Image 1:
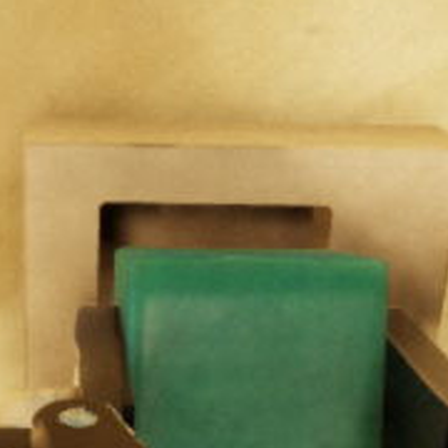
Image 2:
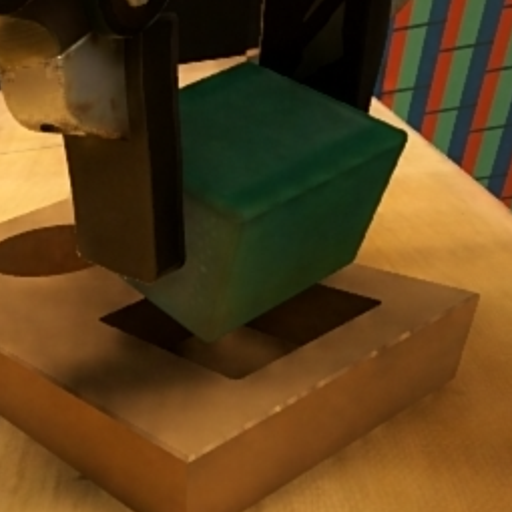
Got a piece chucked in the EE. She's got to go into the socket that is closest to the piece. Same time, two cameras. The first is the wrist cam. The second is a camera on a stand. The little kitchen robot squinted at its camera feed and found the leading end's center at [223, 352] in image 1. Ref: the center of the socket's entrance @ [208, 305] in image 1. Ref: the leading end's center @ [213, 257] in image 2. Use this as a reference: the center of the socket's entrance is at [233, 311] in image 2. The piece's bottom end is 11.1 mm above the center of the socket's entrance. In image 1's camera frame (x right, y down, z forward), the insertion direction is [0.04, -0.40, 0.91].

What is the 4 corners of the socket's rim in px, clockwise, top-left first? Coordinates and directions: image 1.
[99, 201], [333, 205], [309, 401], [94, 395]

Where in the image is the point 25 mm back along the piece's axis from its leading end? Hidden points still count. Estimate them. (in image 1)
[255, 376]

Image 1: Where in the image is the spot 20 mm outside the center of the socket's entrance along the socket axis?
[220, 350]

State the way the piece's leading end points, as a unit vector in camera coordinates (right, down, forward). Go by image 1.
[-0.03, -0.12, 0.99]

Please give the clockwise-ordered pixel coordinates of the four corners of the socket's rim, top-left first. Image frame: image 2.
[96, 319], [231, 259], [385, 302], [236, 381]

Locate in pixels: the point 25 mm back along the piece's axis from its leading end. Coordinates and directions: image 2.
[245, 133]

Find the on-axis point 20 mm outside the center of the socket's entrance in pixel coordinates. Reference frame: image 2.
[240, 213]

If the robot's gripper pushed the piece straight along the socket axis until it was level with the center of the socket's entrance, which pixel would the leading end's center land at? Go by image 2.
[210, 308]

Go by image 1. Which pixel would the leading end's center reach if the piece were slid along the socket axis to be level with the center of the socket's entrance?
[216, 327]

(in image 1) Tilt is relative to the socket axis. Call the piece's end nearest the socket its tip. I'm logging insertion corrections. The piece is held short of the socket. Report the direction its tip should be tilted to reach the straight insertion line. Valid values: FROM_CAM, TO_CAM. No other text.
TO_CAM

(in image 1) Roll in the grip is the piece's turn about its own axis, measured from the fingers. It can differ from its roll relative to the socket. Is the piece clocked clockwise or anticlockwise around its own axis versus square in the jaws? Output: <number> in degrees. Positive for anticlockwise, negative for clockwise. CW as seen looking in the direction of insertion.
-0.6

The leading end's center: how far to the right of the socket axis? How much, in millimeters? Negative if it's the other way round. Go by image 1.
0.5

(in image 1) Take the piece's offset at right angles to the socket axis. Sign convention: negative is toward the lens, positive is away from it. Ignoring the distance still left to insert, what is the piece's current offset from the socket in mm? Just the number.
4.8

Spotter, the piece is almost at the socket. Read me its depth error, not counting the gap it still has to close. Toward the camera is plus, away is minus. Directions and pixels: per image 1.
-4.8 mm

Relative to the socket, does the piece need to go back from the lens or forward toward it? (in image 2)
Forward toward the lens, 1.6 mm.

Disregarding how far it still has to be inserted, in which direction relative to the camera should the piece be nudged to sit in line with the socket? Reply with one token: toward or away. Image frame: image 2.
toward
